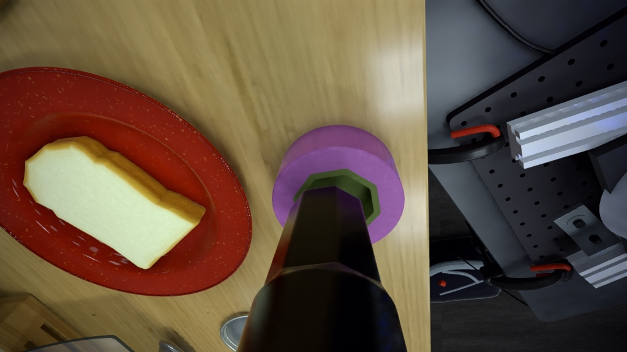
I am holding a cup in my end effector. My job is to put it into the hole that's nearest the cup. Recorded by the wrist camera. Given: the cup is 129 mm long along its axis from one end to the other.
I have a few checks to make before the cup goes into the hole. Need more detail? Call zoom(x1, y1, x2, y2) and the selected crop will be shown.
zoom(120, 2, 470, 352)
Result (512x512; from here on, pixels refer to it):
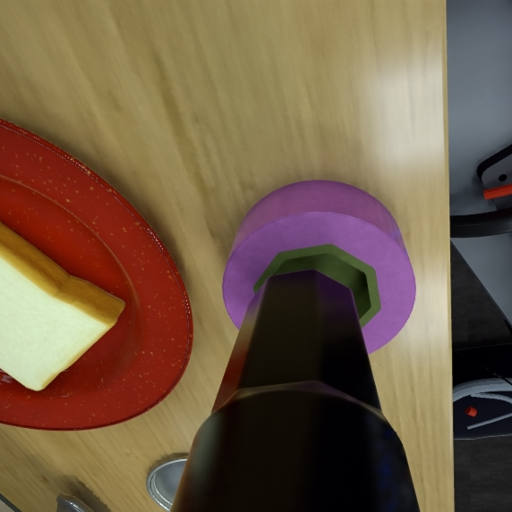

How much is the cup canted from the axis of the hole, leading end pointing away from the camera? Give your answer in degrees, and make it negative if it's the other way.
0

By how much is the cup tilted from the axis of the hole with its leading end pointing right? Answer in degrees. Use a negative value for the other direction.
0

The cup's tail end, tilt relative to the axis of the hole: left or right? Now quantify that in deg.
0 degrees

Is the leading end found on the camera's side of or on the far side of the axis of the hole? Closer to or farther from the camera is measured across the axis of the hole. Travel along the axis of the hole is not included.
Camera's side
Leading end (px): (303, 312)
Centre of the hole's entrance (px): (317, 298)
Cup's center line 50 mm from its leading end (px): (299, 397)
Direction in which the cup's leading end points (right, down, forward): [0.07, -0.54, 0.84]
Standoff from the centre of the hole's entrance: 20.6 mm
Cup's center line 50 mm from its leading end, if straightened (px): (298, 397)
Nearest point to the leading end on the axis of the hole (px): (317, 324)
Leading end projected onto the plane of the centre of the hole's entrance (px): (304, 287)
